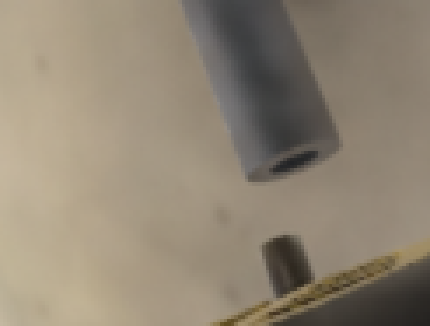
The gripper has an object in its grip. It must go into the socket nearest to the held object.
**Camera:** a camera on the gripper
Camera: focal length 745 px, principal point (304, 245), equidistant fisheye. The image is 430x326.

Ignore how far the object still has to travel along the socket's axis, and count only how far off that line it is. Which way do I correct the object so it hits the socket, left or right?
right
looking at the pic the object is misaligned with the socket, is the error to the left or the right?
to the left
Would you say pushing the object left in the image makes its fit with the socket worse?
Yes
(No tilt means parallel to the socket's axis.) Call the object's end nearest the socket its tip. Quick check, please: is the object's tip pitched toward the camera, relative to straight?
No
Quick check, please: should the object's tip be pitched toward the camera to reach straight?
Yes
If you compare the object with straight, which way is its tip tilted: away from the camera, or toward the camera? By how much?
Away from the camera, 9 degrees
